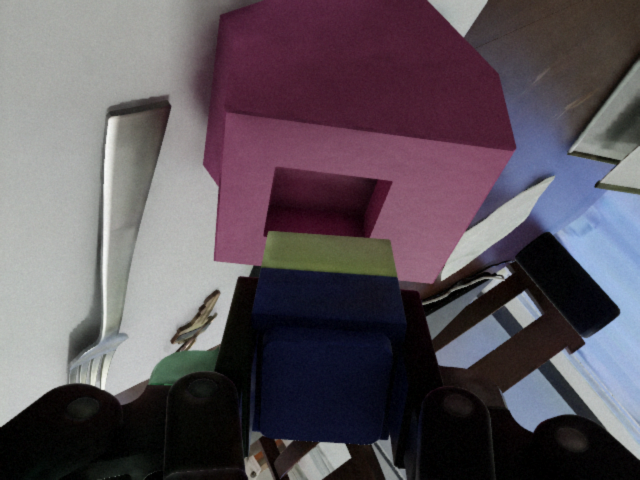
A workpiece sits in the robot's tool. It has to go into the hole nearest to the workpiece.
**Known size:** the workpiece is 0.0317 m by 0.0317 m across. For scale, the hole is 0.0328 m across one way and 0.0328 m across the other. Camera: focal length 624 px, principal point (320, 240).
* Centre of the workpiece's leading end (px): (324, 287)
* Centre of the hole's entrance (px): (324, 210)
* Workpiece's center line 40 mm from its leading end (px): (323, 383)
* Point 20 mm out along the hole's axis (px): (323, 267)
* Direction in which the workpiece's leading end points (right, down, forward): [0.01, -0.44, 0.90]
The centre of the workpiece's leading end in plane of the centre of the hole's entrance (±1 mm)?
No
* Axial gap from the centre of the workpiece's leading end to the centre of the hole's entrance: 26.3 mm
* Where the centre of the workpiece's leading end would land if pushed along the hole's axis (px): (325, 210)
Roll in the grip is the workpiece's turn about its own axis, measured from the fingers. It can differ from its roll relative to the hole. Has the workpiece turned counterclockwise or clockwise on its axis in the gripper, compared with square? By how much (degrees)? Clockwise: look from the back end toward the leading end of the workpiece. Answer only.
Counterclockwise, 1°
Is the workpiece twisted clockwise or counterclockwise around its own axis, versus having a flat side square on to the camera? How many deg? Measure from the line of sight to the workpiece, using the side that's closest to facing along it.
Clockwise, 4°
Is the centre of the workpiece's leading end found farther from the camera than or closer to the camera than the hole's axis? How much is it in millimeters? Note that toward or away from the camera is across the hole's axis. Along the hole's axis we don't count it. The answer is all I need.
Farther, 0.1 mm
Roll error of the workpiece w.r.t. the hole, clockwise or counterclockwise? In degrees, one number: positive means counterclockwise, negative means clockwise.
6
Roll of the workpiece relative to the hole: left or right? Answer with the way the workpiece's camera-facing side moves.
Left
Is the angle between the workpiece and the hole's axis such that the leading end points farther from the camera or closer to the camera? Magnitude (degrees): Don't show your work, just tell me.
Farther, 28°
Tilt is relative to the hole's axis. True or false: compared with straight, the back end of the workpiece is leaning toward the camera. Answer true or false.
true
